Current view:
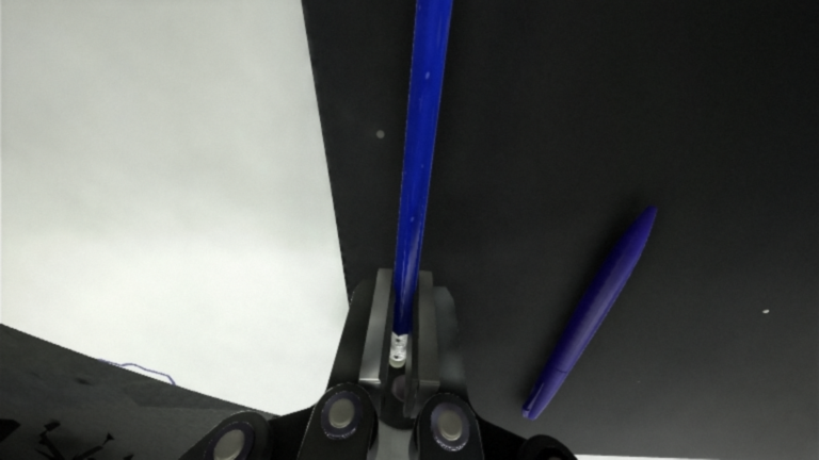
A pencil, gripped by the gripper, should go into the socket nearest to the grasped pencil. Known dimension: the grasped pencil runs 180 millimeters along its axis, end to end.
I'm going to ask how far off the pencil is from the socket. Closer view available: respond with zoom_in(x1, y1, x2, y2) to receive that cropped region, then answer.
zoom_in(300, 300, 440, 440)
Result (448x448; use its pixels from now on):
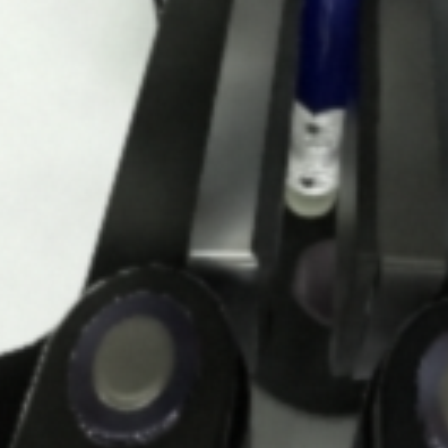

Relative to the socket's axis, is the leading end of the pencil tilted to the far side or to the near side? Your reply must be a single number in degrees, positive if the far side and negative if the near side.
-6

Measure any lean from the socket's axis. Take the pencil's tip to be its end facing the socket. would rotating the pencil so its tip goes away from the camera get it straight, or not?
yes

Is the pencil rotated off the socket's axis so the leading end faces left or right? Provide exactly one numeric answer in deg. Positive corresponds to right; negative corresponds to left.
-1

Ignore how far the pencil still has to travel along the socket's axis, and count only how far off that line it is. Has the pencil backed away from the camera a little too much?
Yes

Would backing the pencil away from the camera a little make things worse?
Yes

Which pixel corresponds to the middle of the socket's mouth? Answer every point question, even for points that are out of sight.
[334, 280]

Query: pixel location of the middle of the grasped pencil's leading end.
[309, 203]

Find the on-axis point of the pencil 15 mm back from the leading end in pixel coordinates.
[319, 104]

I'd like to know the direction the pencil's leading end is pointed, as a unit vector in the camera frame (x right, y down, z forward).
[-0.09, 0.91, 0.41]

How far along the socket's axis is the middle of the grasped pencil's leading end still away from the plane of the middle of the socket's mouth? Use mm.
9 mm

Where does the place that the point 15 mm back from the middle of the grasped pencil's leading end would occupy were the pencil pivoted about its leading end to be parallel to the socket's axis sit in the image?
[314, 115]

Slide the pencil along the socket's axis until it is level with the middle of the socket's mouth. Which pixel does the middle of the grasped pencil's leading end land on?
[306, 248]
